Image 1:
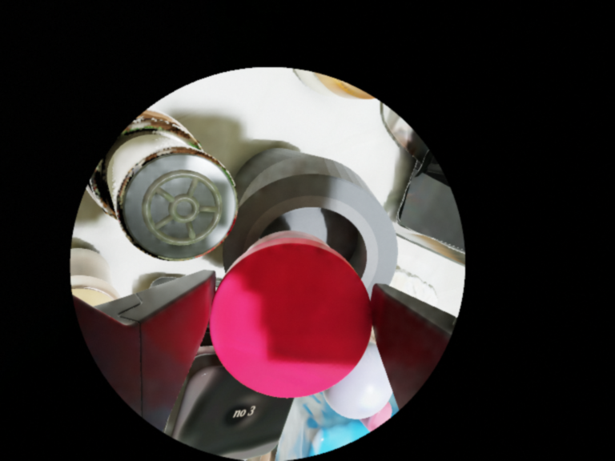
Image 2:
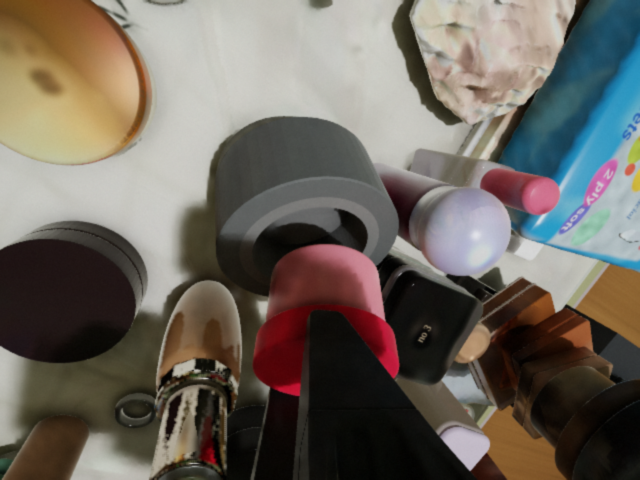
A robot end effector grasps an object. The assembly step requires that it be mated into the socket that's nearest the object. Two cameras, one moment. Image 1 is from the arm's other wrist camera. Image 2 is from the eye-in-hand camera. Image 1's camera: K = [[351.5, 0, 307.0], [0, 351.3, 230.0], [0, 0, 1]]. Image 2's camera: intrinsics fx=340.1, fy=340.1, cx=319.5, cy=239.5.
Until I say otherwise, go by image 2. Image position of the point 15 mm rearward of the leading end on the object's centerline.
(325, 306)

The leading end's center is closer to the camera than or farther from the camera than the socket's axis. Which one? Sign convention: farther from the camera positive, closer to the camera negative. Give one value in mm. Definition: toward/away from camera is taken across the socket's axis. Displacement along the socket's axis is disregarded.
11.4

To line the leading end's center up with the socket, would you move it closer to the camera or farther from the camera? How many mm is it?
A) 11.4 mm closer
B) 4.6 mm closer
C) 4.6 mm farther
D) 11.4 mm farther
A

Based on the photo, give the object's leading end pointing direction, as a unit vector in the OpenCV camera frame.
[0.01, -0.72, 0.70]

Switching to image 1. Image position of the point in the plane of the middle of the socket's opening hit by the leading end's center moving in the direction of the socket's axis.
(290, 272)

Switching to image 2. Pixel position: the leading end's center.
(325, 279)

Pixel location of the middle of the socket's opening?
(311, 249)

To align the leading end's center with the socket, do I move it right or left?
Left

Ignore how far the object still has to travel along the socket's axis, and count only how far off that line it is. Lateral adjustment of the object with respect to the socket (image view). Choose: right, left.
Left

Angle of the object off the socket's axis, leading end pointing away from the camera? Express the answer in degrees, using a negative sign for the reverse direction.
6

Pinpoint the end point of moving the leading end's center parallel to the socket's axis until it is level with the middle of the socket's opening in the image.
(320, 262)

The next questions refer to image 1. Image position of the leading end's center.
(290, 283)

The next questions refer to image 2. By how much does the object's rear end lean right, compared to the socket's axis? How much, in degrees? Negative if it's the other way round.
-11

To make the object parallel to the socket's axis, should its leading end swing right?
No

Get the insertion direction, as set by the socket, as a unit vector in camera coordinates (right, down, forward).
[-0.21, -0.75, 0.63]

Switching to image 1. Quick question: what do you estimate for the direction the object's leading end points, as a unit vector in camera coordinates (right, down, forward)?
[-0.06, -0.16, 0.98]

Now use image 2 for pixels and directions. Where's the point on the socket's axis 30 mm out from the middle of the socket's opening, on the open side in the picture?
(325, 307)

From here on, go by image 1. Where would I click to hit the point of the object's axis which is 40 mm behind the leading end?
(291, 319)

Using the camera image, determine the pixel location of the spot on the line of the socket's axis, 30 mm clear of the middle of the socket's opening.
(313, 295)

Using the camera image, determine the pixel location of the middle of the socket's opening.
(310, 260)
